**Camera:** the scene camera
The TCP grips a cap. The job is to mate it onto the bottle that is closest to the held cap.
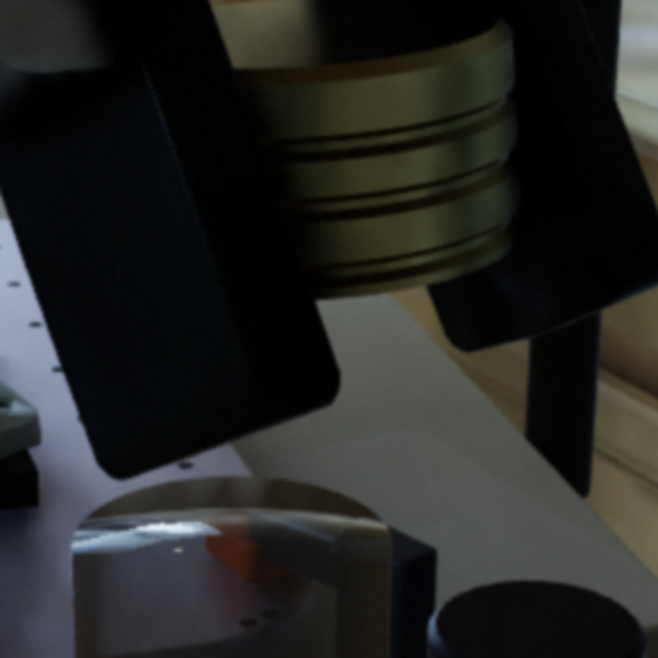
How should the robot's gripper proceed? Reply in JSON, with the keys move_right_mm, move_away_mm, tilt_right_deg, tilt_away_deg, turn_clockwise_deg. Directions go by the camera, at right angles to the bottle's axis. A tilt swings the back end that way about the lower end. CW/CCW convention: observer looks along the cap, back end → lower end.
{"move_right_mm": -6.5, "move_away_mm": -5.4, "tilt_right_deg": 5, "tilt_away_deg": -3, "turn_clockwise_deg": 0}

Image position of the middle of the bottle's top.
[232, 541]

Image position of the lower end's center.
[319, 244]

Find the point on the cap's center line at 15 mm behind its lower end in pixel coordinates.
[305, 50]

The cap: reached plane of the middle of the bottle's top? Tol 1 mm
no

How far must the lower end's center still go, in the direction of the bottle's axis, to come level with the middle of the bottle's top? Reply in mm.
22.6 mm

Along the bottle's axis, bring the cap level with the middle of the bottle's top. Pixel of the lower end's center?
[315, 512]
